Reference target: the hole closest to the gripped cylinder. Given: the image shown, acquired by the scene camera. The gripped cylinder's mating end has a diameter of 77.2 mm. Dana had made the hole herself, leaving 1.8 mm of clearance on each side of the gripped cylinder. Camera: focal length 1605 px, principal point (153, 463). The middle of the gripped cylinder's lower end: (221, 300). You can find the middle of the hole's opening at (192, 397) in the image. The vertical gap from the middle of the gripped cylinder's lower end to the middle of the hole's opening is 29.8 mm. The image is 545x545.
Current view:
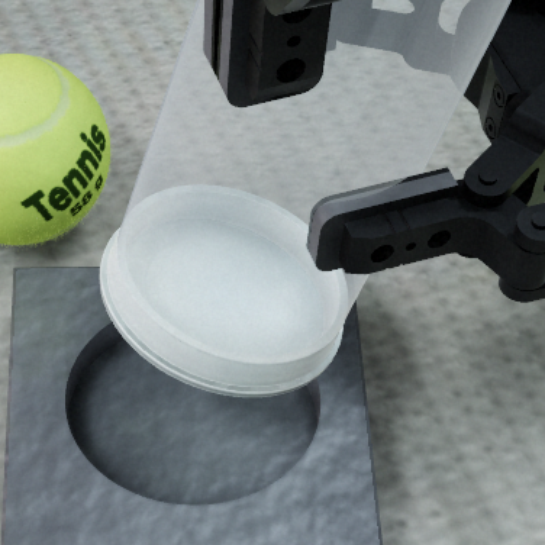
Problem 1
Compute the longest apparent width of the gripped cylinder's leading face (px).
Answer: 252 px
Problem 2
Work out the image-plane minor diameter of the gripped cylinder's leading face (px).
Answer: 173 px
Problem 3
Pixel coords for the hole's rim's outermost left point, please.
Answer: (65, 392)
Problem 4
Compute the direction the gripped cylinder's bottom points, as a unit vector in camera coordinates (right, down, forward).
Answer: [-0.26, 0.60, 0.76]
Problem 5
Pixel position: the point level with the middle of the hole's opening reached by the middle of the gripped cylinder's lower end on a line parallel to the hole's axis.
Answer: (218, 360)
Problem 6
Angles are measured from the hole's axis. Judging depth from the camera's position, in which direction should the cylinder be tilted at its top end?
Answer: Toward the camera's position
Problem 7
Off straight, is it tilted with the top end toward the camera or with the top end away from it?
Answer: Top away
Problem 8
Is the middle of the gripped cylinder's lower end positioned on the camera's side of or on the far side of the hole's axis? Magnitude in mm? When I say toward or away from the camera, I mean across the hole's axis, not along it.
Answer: Far side, 15.5 mm
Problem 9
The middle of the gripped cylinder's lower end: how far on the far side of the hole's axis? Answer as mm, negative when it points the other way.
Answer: 15.5
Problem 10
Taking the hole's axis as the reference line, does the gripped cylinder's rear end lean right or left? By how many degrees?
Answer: Right, 15.2°
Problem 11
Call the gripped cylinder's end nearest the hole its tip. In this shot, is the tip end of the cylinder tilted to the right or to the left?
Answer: It's tilted to the left.
